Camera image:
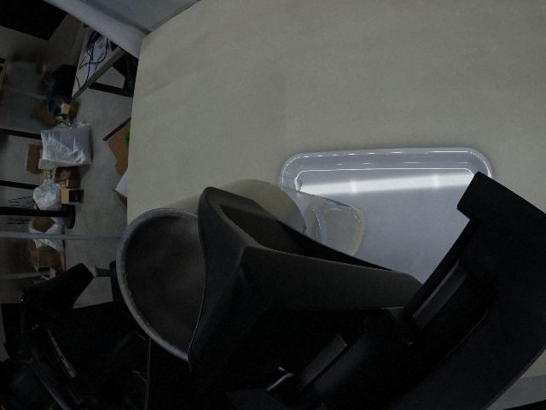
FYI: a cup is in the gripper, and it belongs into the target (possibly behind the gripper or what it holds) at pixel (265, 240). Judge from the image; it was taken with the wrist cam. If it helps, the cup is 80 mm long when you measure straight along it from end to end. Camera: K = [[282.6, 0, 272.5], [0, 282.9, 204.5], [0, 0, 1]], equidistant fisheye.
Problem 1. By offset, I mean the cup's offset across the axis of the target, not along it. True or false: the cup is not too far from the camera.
True
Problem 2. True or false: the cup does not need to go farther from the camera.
False
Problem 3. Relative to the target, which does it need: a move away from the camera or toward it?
away
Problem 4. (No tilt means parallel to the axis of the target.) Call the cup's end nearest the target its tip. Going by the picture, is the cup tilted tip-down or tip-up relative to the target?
tip-up
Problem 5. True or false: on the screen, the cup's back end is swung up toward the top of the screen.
False
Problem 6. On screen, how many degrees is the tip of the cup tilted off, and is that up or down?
16°, up
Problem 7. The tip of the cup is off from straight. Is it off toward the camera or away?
away
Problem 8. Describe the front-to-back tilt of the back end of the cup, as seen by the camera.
Leaning toward the camera
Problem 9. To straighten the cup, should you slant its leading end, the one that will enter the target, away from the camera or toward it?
toward
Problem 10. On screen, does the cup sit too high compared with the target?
Yes
